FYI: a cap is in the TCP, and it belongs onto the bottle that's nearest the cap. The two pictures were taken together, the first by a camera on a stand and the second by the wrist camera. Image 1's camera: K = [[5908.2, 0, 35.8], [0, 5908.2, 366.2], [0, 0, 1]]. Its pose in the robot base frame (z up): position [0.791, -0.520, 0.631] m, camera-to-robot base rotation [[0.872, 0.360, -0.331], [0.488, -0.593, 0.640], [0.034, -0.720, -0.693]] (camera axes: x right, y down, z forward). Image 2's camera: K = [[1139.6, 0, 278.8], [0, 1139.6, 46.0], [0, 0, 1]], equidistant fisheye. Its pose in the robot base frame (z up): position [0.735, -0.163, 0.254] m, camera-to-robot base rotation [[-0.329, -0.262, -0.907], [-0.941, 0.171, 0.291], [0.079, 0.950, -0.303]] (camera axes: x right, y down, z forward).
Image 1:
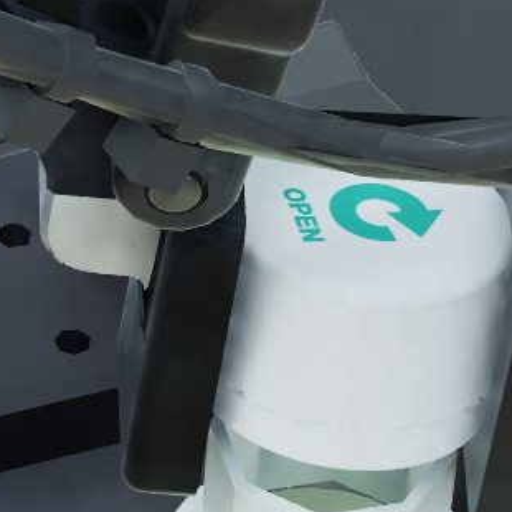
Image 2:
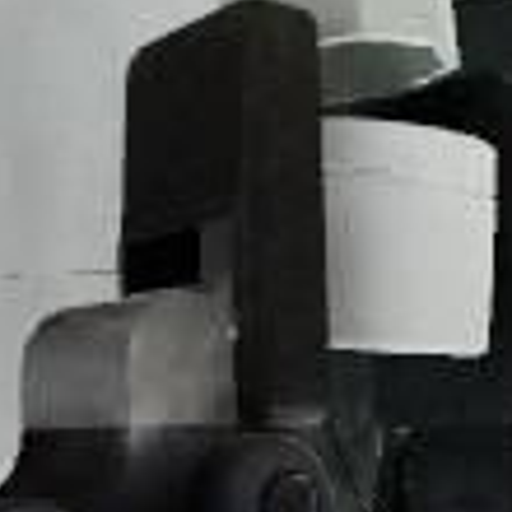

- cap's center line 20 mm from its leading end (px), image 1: [367, 216]
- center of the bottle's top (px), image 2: [343, 73]
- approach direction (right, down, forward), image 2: [-0.08, -0.95, 0.30]
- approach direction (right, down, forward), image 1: [-0.03, 0.72, 0.69]
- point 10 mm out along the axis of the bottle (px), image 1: [341, 365]

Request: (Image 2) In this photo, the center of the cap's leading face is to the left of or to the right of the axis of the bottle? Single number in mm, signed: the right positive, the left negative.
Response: 0

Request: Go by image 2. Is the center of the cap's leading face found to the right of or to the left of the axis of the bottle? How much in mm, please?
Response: 0 mm

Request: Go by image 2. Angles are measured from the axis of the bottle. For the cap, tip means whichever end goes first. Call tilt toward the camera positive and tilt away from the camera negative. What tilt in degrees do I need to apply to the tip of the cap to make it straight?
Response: -2.4°

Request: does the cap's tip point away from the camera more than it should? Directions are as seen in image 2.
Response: no
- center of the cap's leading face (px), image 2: [349, 144]
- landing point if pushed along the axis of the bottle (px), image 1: [334, 436]
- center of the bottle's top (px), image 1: [333, 438]
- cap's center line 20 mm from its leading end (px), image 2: [338, 341]
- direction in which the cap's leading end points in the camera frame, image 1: [-0.11, 0.80, 0.59]
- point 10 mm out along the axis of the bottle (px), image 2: [352, 167]
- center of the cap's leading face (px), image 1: [339, 382]

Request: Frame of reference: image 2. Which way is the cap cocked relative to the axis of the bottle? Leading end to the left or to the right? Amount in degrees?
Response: right, 8.4°

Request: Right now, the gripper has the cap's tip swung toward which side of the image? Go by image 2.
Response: Right
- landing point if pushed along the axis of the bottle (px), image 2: [342, 73]

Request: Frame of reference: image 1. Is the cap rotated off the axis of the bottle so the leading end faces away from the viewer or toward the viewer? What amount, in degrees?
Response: toward, 8.1°
